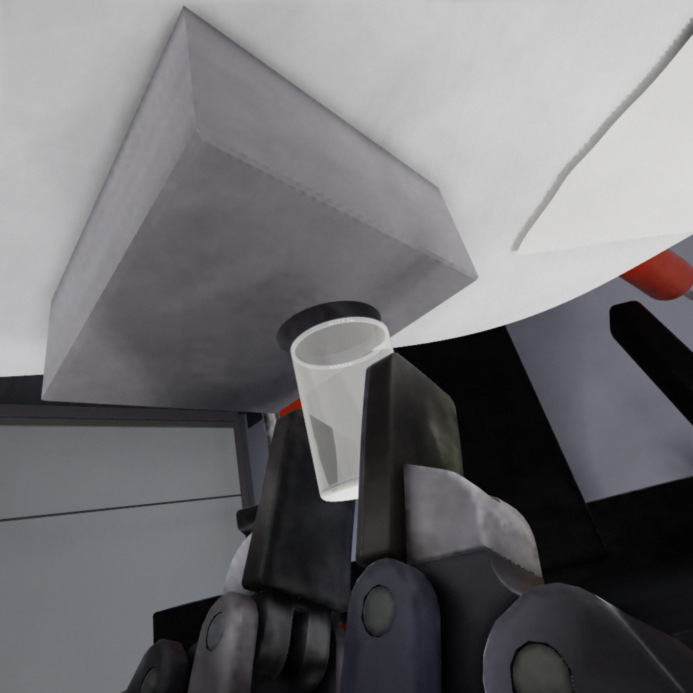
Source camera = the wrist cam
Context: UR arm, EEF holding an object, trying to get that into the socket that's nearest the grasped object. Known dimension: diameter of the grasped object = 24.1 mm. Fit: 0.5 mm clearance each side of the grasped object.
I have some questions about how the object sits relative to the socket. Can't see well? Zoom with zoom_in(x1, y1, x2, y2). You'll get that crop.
zoom_in(250, 250, 470, 470)
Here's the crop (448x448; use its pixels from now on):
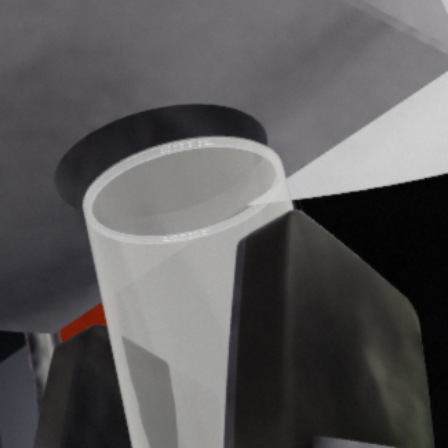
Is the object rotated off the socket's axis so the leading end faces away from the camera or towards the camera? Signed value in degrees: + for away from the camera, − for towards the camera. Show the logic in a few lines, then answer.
If it were straight, the object would be seen about 64° from end-on
It's seen about 63° from end-on
Its rear end leans 64 - 63 = 1° towards the camera, so its leading end points away from the camera
Final answer: 1
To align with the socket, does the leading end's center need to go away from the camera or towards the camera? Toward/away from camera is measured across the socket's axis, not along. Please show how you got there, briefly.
Leading end at [184, 191], socket at [162, 166]
Gap along the axis ≈ 2.1 mm
Pushed straight in, it lands at [180, 176]
Its miss has a component of 13.6 px away from the camera
Scale that way ≈ 3.99 px/mm
Offset = 13.6 / 3.99 = 3.4 mm
Final answer: towards
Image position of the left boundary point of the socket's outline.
[56, 192]
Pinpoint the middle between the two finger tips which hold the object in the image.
[232, 324]
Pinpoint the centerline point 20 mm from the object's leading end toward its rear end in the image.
[221, 352]
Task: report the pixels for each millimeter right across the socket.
8.6
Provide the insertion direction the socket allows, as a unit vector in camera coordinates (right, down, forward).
[-0.22, -0.87, 0.44]
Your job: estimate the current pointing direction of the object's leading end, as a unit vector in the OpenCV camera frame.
[-0.21, -0.87, 0.45]
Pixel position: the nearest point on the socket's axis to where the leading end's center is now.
[166, 182]
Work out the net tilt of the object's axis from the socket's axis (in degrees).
1 degree
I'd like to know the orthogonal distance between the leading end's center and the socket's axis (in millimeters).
3.8 mm
